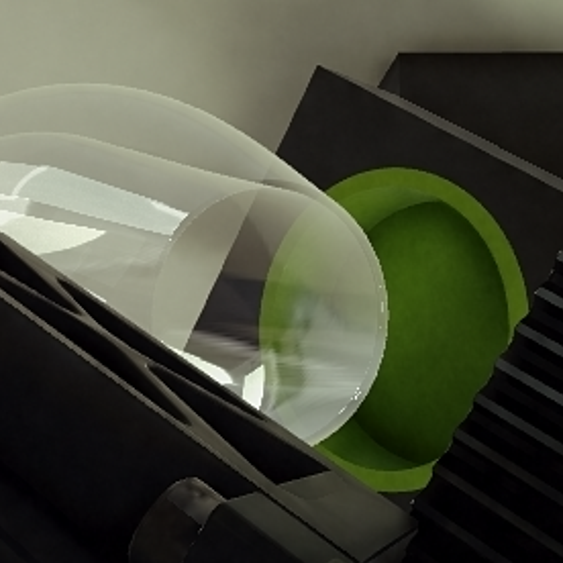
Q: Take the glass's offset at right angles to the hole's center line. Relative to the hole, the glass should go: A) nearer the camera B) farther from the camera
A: A

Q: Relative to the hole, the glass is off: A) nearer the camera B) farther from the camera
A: B

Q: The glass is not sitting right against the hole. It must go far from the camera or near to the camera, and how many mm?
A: Near to the camera, by 7.0 mm.

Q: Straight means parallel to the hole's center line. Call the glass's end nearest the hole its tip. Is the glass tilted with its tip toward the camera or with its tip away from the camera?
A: It's tilted 12.8° with its tip away from the camera.

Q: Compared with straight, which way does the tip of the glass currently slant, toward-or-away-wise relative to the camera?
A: Away from the camera

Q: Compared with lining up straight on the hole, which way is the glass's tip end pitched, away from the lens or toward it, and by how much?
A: Away from the lens, 12.8°
